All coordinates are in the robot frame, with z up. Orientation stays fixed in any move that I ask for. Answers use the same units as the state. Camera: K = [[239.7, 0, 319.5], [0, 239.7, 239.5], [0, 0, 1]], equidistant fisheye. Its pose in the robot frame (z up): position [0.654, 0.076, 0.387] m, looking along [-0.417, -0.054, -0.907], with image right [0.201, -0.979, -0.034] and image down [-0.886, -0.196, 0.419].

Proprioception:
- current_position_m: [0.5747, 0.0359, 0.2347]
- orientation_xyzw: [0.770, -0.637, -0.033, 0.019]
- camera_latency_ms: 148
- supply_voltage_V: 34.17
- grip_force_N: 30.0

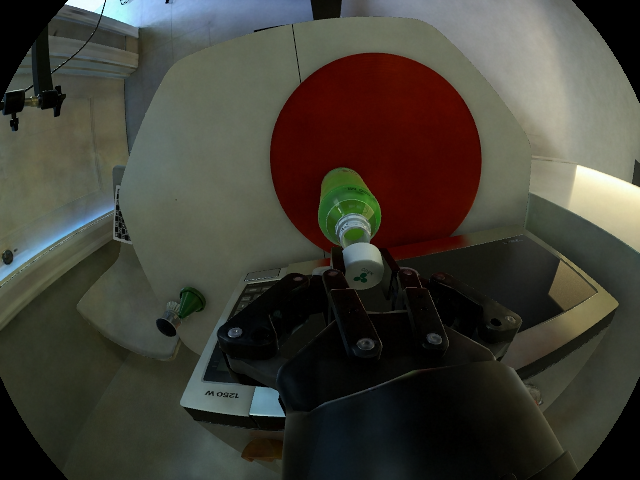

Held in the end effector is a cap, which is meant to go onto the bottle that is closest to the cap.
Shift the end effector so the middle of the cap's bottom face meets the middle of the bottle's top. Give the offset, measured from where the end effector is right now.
[-0.0001, 0.0002, -0.0300]
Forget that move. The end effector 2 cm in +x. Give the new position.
[0.5947, 0.0359, 0.2347]
